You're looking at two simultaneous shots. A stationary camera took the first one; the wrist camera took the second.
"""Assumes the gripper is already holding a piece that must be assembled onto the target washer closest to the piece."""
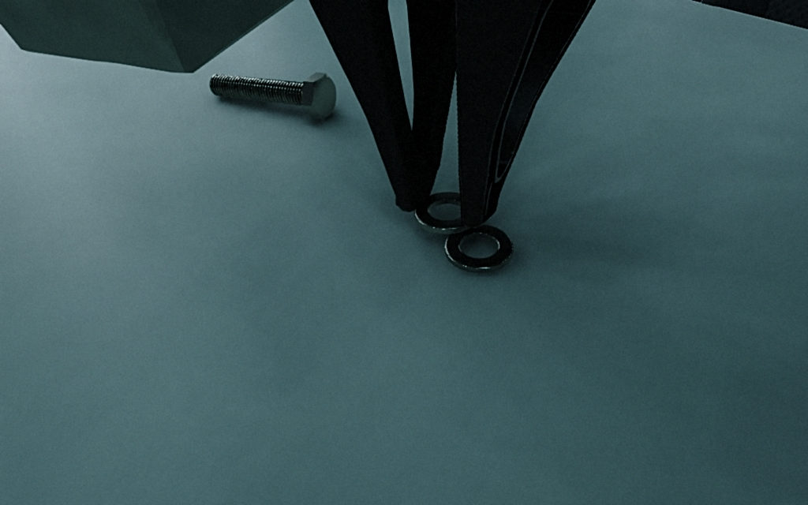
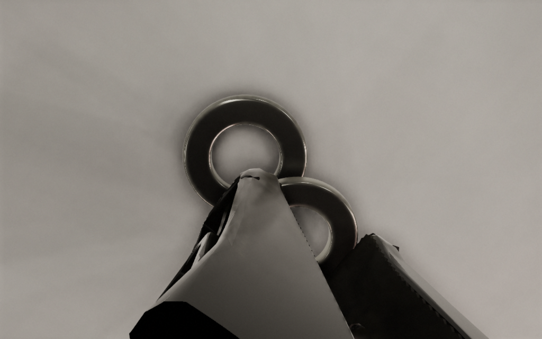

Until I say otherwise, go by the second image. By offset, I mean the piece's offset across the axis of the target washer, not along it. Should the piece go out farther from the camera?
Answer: No
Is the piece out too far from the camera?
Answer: Yes
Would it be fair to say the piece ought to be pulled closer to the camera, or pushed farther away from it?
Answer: pulled
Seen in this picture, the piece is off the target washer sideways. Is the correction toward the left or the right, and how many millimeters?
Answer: Toward the left, 6.0 mm
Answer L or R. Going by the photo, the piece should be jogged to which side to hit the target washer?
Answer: L
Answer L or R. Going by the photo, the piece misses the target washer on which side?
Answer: R
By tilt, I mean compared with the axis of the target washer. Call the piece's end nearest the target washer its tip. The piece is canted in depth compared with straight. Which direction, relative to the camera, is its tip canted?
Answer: Toward the camera
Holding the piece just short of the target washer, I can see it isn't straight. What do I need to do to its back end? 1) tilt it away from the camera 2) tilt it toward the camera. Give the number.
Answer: 2
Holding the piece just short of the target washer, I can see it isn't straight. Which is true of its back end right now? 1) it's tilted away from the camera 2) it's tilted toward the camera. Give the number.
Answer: 1
